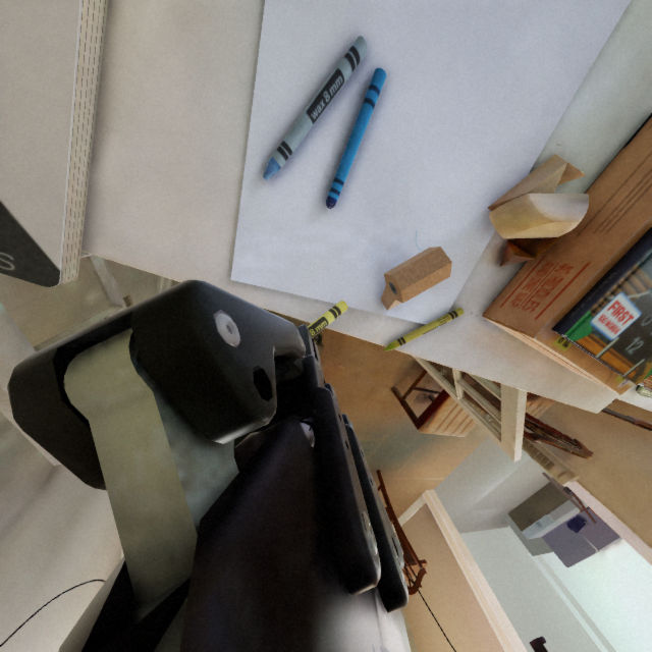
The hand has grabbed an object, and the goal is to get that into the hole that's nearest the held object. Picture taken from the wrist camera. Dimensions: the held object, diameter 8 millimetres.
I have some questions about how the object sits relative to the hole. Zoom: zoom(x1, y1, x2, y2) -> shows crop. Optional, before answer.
zoom(300, 240, 420, 360)
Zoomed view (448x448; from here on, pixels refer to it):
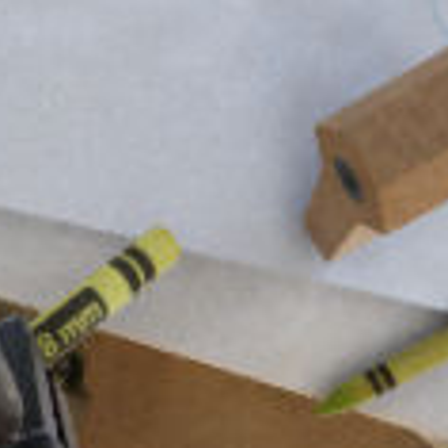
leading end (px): (166, 242)
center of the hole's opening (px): (348, 180)
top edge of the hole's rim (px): (337, 160)
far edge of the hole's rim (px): (342, 183)
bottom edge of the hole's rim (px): (359, 200)
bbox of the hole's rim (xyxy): [335, 159, 361, 200]
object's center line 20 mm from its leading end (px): (92, 302)
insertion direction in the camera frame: [0.87, -0.49, -0.06]
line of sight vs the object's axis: 60°
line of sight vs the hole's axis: 73°
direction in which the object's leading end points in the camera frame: [0.71, -0.58, 0.39]
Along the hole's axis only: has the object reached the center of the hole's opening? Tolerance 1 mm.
no
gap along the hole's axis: 36 mm
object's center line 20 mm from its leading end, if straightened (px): (77, 293)
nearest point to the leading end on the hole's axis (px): (184, 274)
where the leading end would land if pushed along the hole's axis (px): (330, 147)
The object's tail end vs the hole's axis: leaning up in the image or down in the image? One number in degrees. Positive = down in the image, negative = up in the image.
8
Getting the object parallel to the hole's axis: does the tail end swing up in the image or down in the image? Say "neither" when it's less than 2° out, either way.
up
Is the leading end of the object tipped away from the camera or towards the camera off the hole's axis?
away
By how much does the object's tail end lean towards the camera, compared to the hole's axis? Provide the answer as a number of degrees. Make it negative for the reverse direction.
27
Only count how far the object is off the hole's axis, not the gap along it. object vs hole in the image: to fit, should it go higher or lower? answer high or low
low
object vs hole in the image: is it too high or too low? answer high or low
high
